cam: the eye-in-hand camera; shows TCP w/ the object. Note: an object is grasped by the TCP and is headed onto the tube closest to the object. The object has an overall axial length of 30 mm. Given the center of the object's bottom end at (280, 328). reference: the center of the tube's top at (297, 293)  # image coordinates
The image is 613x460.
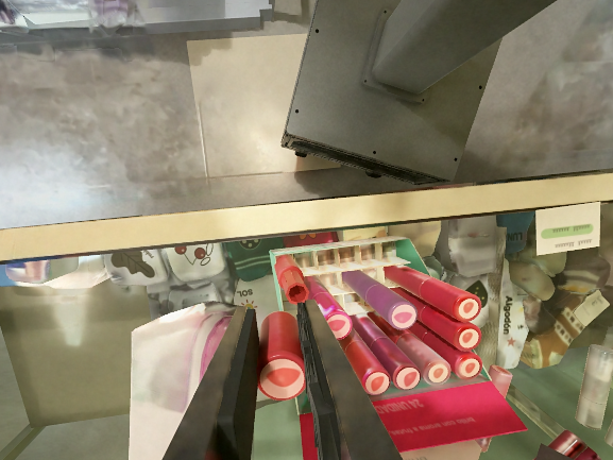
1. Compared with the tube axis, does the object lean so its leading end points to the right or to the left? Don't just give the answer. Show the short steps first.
Leading end at (280, 328)
30 mm back along its center line: (282, 378)
If it were straight, that would be at (288, 377)
The difference has a component of 6.9 px to the left
At about 3.2 px/mm, that's 6.9 / 3.2 = 2.2 mm
Its back end leans asin(2.2 / 30) = 4° that way, so its leading end points to the right
Answer: Right
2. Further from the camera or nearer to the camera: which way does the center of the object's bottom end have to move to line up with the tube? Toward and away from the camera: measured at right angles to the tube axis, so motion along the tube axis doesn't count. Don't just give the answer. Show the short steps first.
Leading end at (280, 328), tube at (297, 293)
Gap along the axis ≈ 26.4 mm
Pushed straight on, it lands at (275, 304)
Its miss has a component of 3.5 px further from the camera
Scale that way ≈ 1.75 px/mm
Offset = 3.5 / 1.75 = 2.0 mm
Answer: Nearer
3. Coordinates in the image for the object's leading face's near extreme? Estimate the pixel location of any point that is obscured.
(274, 311)
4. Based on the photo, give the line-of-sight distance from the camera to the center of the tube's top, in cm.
13.5 cm
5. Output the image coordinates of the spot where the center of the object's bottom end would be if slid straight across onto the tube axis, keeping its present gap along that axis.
(307, 315)
